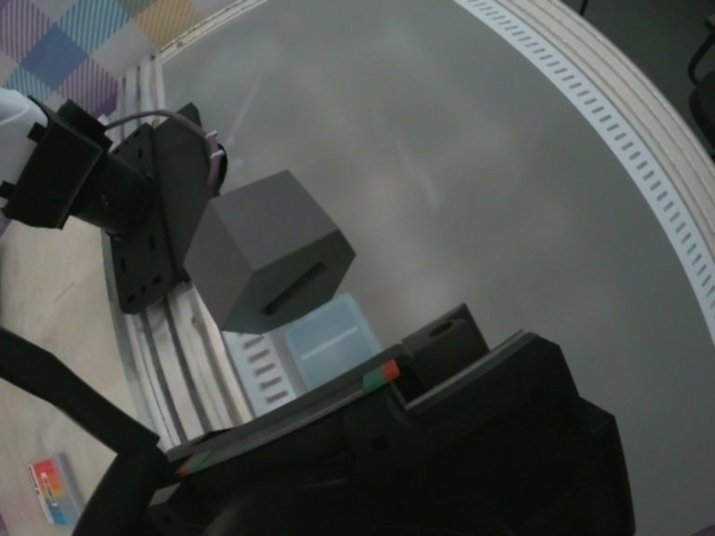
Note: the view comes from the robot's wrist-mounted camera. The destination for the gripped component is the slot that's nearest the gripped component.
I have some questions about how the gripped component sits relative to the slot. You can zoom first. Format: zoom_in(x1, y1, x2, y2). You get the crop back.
zoom_in(230, 230, 400, 400)
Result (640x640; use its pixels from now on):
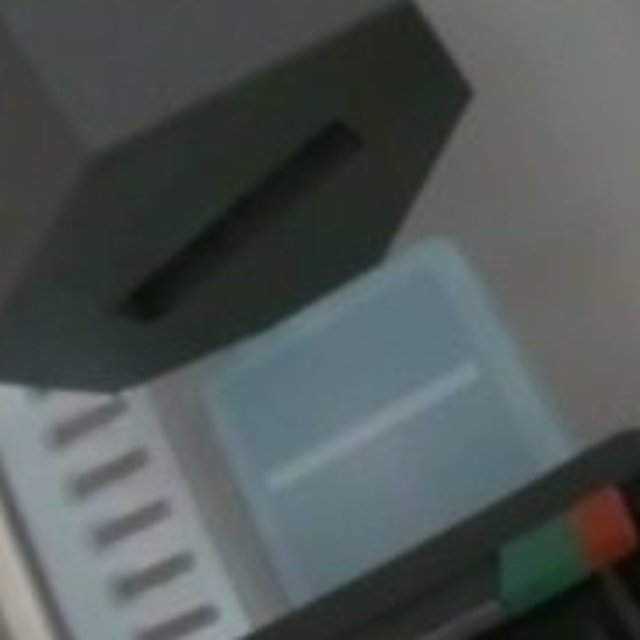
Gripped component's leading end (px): x=329, y=317
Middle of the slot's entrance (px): x=239, y=227
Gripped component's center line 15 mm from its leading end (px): x=378, y=418
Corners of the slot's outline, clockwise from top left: x=105, y=313, x=336, y=116, x=368, y=144, x=154, y=324
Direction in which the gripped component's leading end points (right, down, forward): [-0.45, -0.76, 0.48]
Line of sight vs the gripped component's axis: 65.3 degrees
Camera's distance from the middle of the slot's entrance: 16.1 cm
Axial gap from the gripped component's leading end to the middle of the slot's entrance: 17.0 mm
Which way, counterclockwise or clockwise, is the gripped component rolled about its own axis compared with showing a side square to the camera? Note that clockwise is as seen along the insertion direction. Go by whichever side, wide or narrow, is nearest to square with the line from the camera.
Counterclockwise
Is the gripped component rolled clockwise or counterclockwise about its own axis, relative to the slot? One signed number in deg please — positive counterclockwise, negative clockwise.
-2.9
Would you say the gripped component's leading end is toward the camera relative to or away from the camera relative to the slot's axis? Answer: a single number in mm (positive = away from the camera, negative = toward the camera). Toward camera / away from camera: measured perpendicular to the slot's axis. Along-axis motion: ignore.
-0.2
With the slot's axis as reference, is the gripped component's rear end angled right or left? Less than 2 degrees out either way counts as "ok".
Left
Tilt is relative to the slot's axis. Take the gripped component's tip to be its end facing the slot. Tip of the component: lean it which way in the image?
Left
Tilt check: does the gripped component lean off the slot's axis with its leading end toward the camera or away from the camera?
Away
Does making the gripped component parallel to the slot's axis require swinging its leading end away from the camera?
No
